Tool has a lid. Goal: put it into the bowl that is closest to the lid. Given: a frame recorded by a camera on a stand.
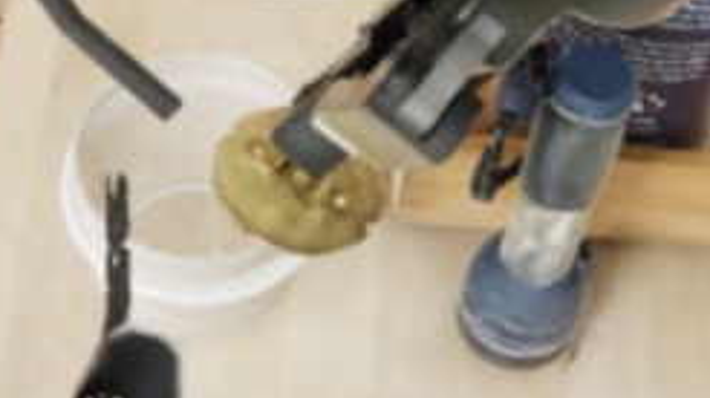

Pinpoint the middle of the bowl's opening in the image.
(197, 153)
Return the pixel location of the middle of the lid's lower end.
(298, 181)
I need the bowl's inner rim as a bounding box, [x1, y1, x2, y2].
[76, 56, 320, 257]
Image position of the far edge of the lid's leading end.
(301, 110)
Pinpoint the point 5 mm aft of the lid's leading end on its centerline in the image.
(302, 172)
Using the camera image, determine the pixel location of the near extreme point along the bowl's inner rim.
(188, 258)
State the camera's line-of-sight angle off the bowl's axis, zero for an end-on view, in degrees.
34°
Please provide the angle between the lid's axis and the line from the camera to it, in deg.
37°
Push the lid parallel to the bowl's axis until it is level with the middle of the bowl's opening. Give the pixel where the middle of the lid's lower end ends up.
(297, 190)
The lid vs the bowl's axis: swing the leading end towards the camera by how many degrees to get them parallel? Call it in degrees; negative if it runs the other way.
-2
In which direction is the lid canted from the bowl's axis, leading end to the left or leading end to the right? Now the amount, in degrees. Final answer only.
Left, 10°
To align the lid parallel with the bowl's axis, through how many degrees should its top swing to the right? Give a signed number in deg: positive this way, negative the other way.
-10
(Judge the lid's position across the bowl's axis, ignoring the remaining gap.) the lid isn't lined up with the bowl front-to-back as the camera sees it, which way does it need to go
back, away from the camera
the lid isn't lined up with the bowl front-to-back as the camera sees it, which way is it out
forward, toward the camera
